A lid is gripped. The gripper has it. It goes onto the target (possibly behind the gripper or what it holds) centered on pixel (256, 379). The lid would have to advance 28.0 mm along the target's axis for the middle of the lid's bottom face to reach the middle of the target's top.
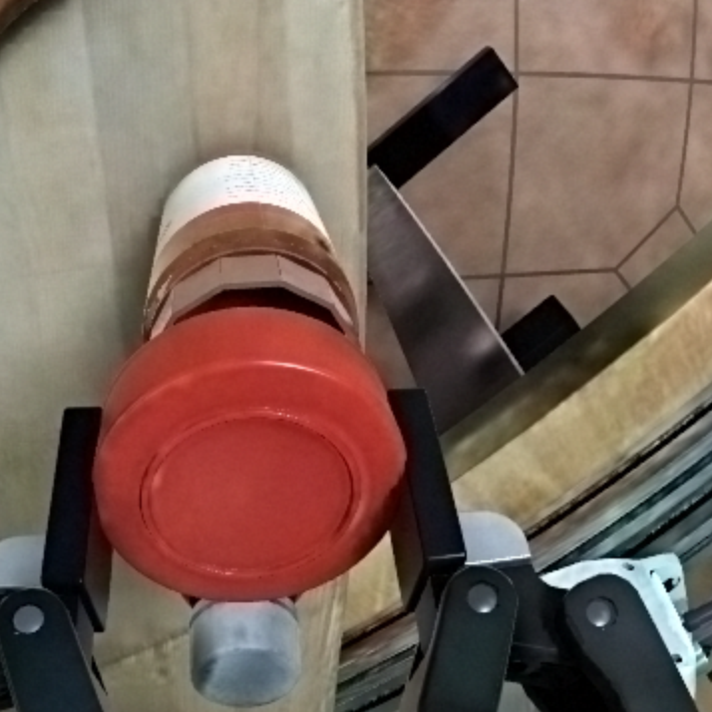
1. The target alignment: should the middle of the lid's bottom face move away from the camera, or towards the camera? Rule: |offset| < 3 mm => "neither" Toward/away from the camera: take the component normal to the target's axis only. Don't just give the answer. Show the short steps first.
Leading end at [245, 437], target at [256, 379]
Gap along the axis ≈ 28.0 mm
Pushed straight on, it lands at [240, 363]
Its miss has a component of 16.7 px towards the camera
Scale that way ≈ 3.83 px/mm
Offset = 16.7 / 3.83 = 4.4 mm
Answer: away
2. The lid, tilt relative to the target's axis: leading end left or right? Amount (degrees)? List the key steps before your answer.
Leading end at [245, 437]
10 mm back along its center line: [248, 469]
If it were straight, that would be at [247, 469]
The difference has a component of 0.8 px right
At about 5.57 px/mm, that's 0.8 / 5.57 = 0.1 mm
Its tail end leans asin(0.1 / 10) = 1° that way, so its leading end points left
Answer: 1° left
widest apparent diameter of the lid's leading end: 289 px
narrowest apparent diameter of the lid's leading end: 235 px
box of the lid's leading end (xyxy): [100, 306, 388, 541]
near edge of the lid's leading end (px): [232, 305]
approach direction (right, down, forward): [0.03, -0.45, 0.89]
